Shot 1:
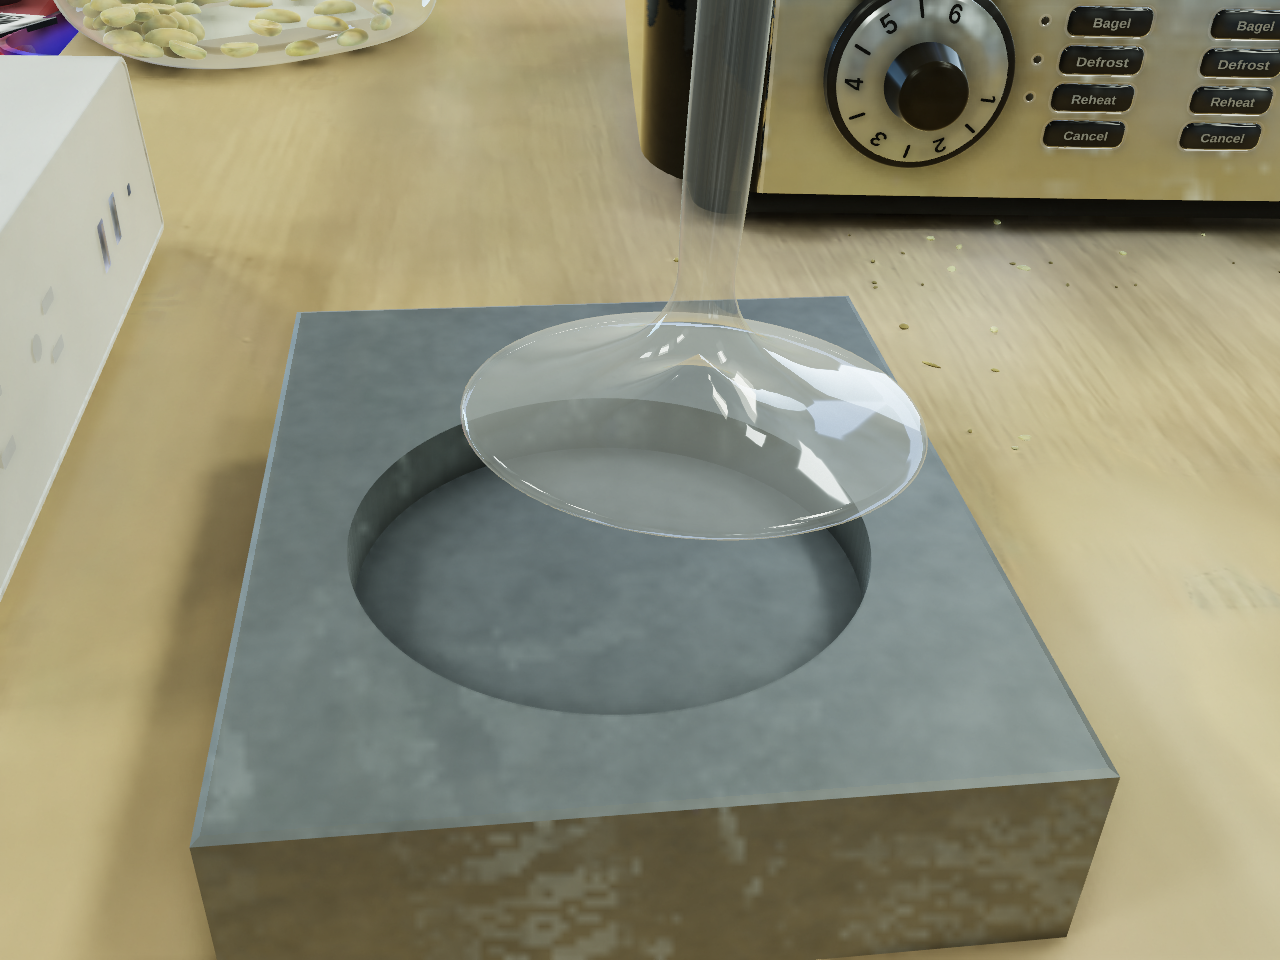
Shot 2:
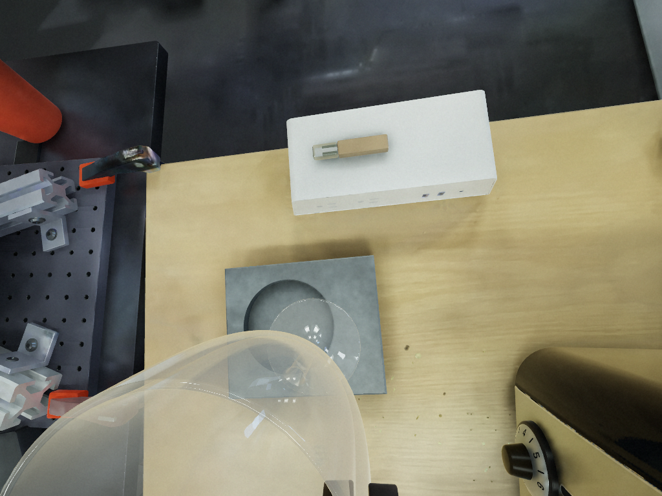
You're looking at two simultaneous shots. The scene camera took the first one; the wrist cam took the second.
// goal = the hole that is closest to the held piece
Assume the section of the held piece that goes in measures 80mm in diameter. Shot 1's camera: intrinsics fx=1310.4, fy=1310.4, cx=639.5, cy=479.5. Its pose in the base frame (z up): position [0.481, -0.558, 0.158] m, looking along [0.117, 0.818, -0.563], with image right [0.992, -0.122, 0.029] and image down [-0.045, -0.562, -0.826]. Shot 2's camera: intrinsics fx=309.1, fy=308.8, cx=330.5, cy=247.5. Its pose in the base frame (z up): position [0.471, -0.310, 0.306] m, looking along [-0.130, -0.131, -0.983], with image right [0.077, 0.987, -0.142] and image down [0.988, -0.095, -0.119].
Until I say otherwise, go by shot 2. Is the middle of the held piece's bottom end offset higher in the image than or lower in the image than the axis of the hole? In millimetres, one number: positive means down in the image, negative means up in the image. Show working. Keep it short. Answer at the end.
Leading end at (313, 345), hole at (287, 326)
Gap along the axis ≈ 6.5 mm
Pushed straight in, it lands at (314, 344)
Its miss has a component of 17.3 px down in the image
Scale that way ≈ 1.16 px/mm
Offset = 17.3 / 1.16 = 14.9 mm
Final answer: +14.9

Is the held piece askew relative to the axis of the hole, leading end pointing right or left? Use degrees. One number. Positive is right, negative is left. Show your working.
Leading end at (313, 345)
50 mm back along its center line: (303, 362)
If it were straight, that would be at (299, 359)
The difference has a component of 4.3 px right
At about 1.41 px/mm, that's 4.3 / 1.41 = 3.0 mm
Its tail end leans asin(3.0 / 50) = 3° that way, so its leading end points left
Final answer: -3

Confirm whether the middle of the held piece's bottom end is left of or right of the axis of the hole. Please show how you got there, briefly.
Leading end at (313, 345), hole at (287, 326)
Gap along the axis ≈ 6.5 mm
Pushed straight in, it lands at (314, 344)
Its miss has a component of 27.2 px right
Scale that way ≈ 1.11 px/mm
Offset = 27.2 / 1.11 = 24.5 mm
Final answer: Right

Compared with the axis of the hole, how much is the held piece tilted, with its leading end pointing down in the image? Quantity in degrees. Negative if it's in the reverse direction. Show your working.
Leading end at (313, 345)
50 mm back along its center line: (303, 362)
If it were straight, that would be at (299, 359)
The difference has a component of 2.5 px down in the image
At about 1.5 px/mm, that's 2.5 / 1.5 = 1.7 mm
Its tail end leans asin(1.7 / 50) = 2° that way, so its leading end points up in the image
Final answer: -2

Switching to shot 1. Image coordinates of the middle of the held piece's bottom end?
(693, 415)

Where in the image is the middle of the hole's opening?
(610, 530)

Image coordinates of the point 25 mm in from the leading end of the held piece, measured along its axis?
(705, 280)

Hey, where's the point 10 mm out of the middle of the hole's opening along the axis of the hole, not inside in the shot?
(611, 479)

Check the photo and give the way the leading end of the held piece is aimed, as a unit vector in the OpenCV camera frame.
[-0.06, 0.86, 0.51]

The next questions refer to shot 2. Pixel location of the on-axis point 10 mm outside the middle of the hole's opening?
(284, 327)

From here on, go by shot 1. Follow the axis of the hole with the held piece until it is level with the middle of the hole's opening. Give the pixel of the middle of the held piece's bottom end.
(691, 447)
